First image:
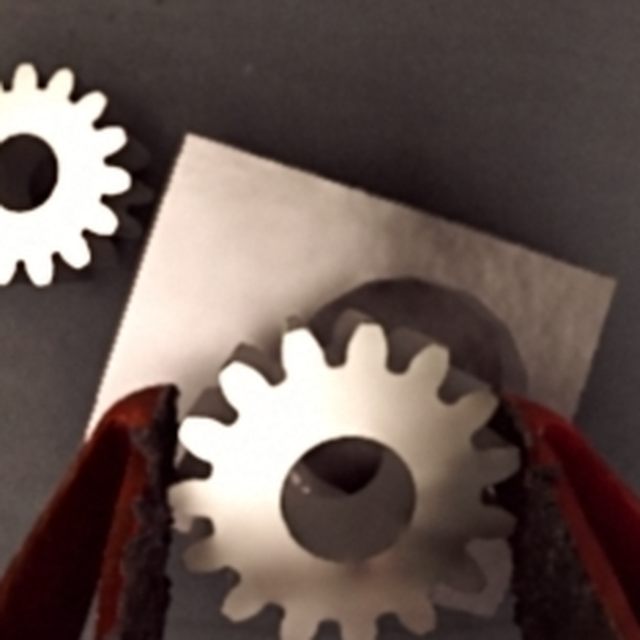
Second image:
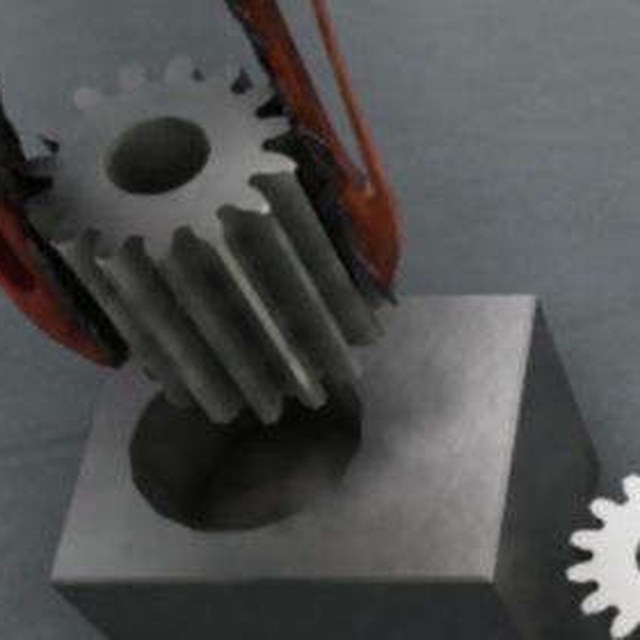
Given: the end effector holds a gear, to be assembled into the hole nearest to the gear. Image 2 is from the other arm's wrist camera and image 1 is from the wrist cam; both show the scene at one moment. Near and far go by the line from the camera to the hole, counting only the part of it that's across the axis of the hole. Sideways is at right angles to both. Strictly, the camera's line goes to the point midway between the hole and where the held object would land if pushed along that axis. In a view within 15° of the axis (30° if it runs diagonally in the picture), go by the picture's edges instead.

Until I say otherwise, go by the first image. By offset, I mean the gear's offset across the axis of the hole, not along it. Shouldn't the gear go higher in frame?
Yes
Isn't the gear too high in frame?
No
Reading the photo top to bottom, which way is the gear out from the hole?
Toward the bottom
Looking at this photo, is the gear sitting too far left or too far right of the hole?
It's sitting too far left.
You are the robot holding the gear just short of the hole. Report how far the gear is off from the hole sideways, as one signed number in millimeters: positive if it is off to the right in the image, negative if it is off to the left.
-12.9 mm
